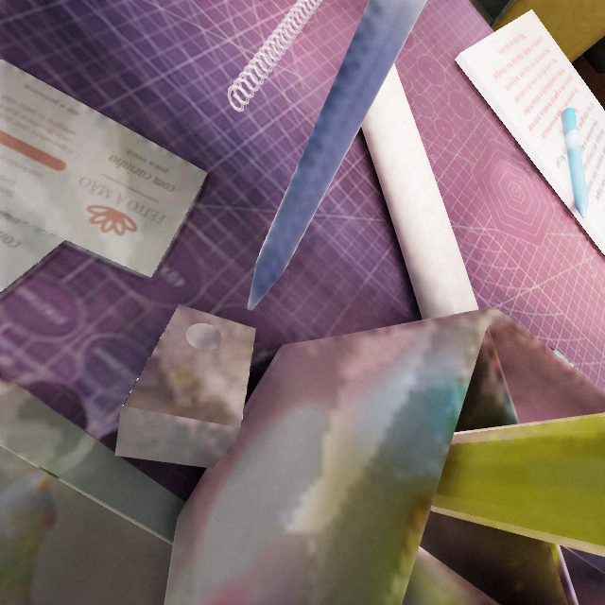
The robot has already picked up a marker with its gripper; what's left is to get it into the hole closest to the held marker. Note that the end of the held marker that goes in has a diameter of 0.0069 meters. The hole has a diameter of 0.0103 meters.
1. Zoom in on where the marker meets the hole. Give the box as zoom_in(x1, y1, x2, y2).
zoom_in(70, 220, 290, 440)
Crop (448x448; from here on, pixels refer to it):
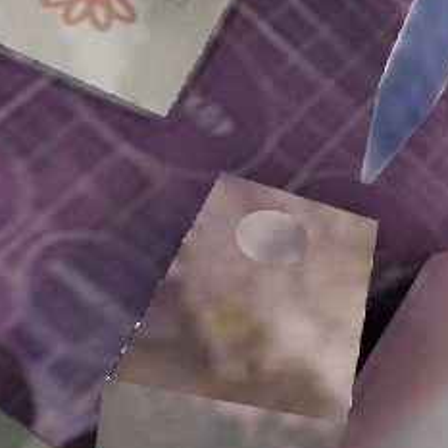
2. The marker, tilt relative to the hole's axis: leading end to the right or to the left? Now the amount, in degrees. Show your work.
Leading end at (366, 180)
20 mm back along its center line: (425, 55)
If it were straight, that would be at (426, 55)
The difference has a component of 0.9 px to the left
At about 9.11 px/mm, that's 0.9 / 9.11 = 0.1 mm
Its back end leans asin(0.1 / 20) = 0° that way
=> 0°
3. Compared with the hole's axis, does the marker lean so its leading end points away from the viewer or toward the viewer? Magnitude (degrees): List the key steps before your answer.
Leading end at (366, 180)
20 mm back along its center line: (425, 55)
If it were straight, that would be at (426, 55)
The difference has a component of 1.3 px toward the viewer
At about 3.93 px/mm, that's 1.3 / 3.93 = 0.3 mm
Its back end leans asin(0.3 / 20) = 1° that way, so its leading end points away from the viewer
=> away, 1°
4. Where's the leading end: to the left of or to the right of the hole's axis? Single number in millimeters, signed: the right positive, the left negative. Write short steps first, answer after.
Leading end at (366, 180), hole at (273, 236)
Gap along the axis ≈ 17.1 mm
Pushed straight in, it lands at (327, 259)
Its miss has a component of 58.6 px to the right
Scale that way ≈ 6.92 px/mm
Offset = 58.6 / 6.92 = 8.5 mm
=> +8.5
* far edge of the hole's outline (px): (285, 213)
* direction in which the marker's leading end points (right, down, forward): [-0.44, 0.70, 0.56]
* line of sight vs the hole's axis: 41°
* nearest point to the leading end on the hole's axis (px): (305, 152)
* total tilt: 1°
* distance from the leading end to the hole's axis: 8.5 mm
